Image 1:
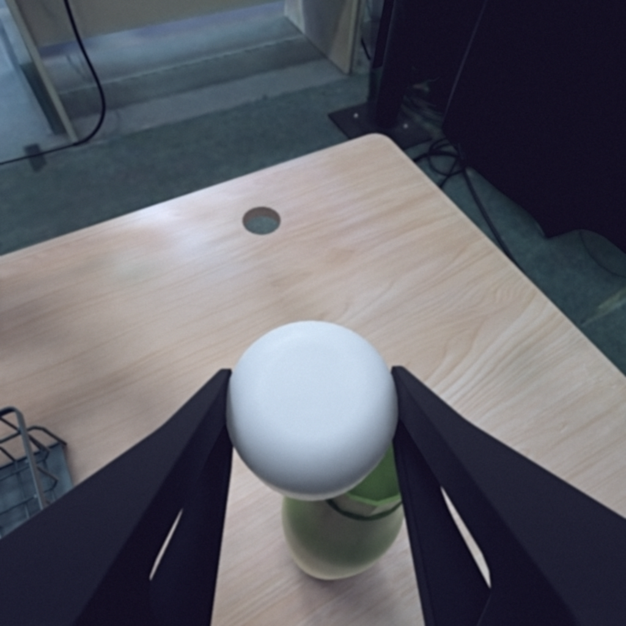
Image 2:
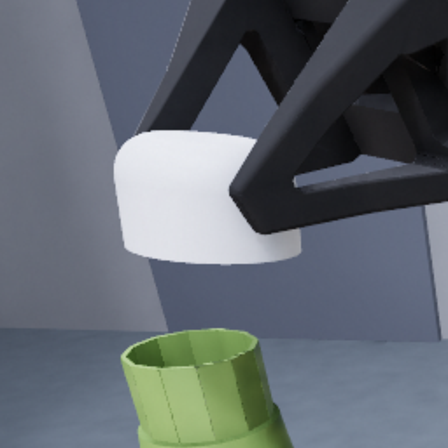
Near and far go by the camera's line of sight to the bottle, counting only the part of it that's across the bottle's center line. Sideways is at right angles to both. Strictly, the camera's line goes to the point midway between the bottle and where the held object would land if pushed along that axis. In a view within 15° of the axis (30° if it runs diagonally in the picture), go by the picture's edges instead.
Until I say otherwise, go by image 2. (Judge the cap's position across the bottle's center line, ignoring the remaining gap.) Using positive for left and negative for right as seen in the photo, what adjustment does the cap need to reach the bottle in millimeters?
+13 mm
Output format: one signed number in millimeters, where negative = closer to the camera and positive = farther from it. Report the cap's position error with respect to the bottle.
-20
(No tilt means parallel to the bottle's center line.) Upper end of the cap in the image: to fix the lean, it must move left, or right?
left
